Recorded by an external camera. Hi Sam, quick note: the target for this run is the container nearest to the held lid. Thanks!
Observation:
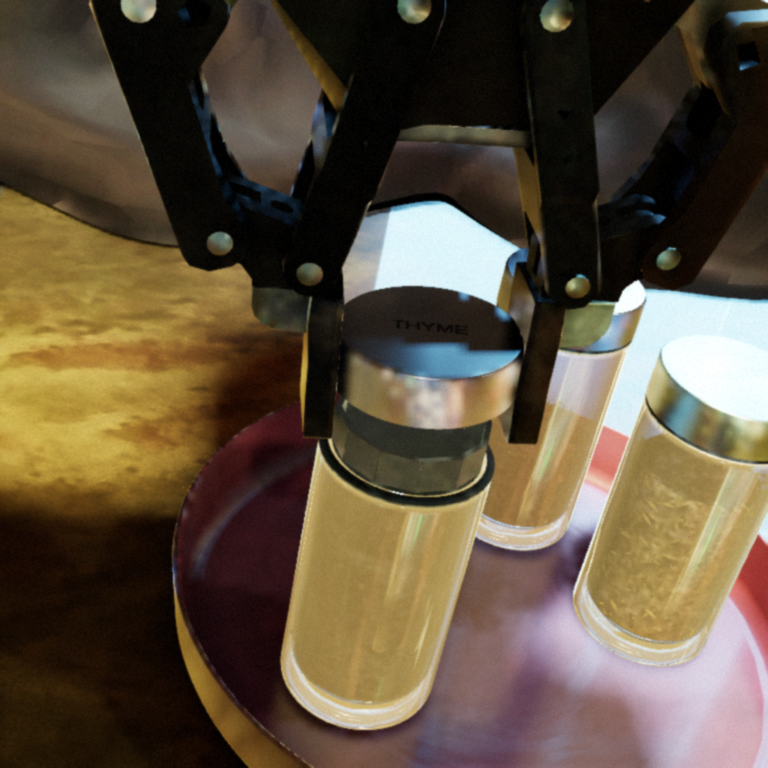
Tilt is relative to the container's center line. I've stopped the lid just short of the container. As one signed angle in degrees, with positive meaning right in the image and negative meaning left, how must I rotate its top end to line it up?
5.4°

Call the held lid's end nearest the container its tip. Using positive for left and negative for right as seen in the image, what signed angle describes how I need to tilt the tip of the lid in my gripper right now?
5.4°

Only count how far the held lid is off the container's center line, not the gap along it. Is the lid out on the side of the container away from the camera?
No

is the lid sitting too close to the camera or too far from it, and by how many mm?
too close to the camera, 1.6 mm

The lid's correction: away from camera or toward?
Away from the camera.
